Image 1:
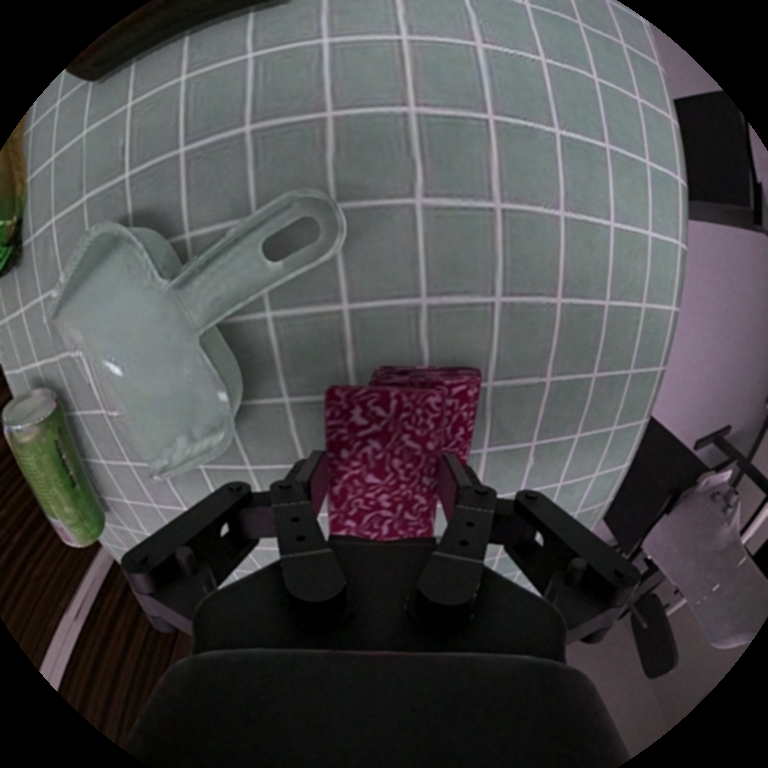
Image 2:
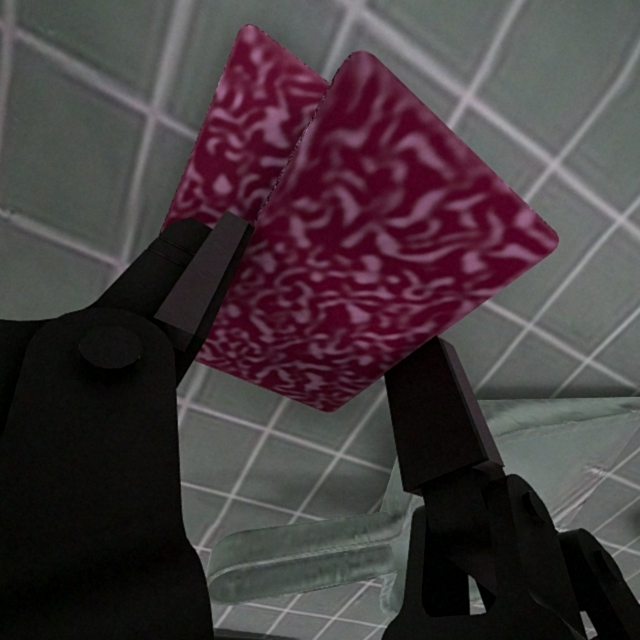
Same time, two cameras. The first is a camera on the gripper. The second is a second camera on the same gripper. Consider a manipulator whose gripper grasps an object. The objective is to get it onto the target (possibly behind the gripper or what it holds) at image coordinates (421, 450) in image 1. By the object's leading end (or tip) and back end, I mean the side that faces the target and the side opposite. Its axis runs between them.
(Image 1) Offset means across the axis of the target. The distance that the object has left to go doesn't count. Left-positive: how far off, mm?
22 mm
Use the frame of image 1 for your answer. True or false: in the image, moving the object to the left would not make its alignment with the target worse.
False
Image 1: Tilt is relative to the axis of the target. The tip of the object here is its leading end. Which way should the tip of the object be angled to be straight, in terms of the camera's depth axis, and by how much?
Toward the camera, 19°
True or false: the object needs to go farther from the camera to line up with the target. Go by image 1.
True
